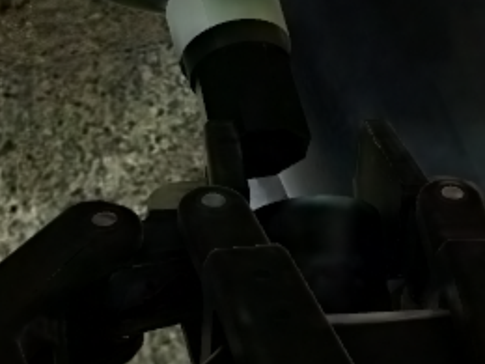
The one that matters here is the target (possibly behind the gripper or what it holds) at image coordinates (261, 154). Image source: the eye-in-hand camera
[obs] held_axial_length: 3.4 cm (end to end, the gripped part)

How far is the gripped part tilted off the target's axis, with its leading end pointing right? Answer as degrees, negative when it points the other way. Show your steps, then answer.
Leading end at [308, 226]
10 mm back along its center line: [312, 270]
If it were straight, that would be at [319, 269]
The difference has a component of 7.5 px left
At about 4.84 px/mm, that's 7.5 / 4.84 = 1.5 mm
Its tail end leans asin(1.5 / 10) = 9° that way, so its leading end points right
So: 9
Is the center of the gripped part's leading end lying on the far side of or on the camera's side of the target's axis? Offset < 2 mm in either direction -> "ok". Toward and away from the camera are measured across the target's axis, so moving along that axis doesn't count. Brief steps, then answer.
Leading end at [308, 226], target at [261, 154]
Gap along the axis ≈ 27.0 mm
Pushed straight on, it lands at [279, 121]
Its miss has a component of 26.9 px towards the camera
Scale that way ≈ 2.11 px/mm
Offset = 26.9 / 2.11 = 12.7 mm
So: camera's side
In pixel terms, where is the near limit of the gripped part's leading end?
[302, 195]
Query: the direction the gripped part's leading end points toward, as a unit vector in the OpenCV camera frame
[0.01, -0.84, 0.55]
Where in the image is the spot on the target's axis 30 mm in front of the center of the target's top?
[289, 266]
